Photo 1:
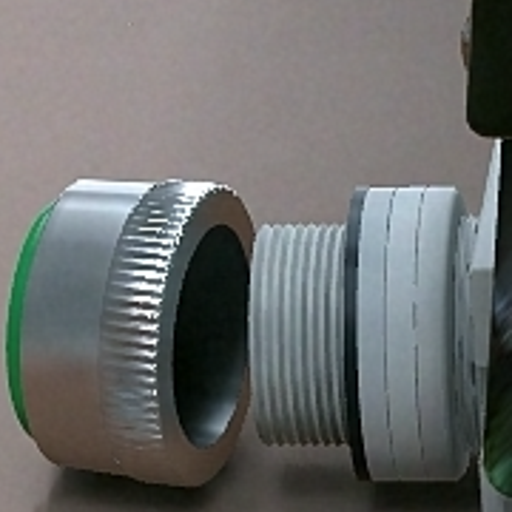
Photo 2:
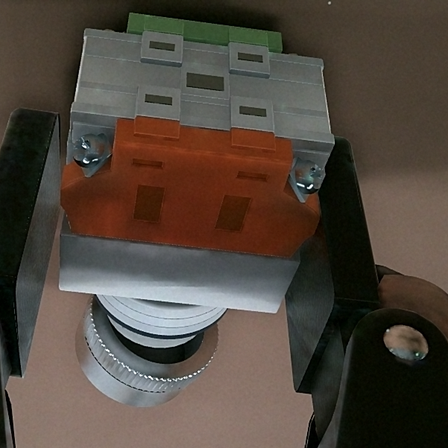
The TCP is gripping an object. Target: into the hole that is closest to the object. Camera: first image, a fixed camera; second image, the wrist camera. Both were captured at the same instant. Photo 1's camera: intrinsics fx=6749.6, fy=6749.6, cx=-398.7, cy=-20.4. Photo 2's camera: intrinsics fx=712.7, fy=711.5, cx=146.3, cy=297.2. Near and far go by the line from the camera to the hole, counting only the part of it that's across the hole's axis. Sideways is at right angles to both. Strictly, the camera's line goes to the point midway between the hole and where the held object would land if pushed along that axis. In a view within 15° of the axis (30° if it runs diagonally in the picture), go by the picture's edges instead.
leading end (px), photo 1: (262, 335)
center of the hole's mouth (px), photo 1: (212, 336)
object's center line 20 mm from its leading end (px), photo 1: (475, 333)
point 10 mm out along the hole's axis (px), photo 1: (312, 346)
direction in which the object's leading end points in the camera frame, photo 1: [-0.98, 0.02, 0.22]
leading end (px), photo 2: (156, 304)
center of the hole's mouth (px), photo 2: (156, 318)
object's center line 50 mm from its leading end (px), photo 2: (199, 109)
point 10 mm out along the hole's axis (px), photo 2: (175, 292)
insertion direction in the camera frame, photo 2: [-0.34, 0.54, 0.77]
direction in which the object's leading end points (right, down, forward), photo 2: [-0.11, 0.57, 0.81]
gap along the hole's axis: 4 mm
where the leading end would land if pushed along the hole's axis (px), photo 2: (149, 315)
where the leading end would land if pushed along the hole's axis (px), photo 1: (218, 330)
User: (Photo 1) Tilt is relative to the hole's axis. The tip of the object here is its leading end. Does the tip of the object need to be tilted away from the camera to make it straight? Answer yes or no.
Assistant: yes
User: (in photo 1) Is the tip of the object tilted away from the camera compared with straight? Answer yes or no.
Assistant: no
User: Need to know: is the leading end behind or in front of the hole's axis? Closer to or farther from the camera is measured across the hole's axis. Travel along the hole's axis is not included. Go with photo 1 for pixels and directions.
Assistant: behind
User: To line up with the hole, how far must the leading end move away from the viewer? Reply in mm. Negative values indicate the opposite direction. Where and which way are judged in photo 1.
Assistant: -2
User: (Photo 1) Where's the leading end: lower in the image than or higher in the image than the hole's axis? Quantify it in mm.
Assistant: higher, 1 mm
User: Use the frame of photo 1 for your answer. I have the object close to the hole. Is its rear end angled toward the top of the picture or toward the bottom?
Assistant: Top
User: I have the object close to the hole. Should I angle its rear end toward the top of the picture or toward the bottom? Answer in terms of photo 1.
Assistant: Bottom
